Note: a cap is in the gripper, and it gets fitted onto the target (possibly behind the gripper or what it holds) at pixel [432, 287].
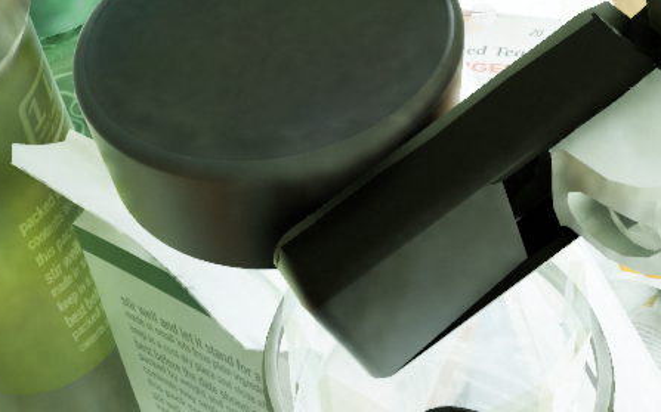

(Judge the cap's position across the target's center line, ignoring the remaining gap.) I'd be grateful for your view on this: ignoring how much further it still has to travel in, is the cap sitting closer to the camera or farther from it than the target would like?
farther

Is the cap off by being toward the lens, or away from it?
Away from the lens, 13 mm.

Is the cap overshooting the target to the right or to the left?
left

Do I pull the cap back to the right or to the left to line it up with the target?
right

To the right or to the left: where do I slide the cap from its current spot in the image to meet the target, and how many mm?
To the right, 15 mm
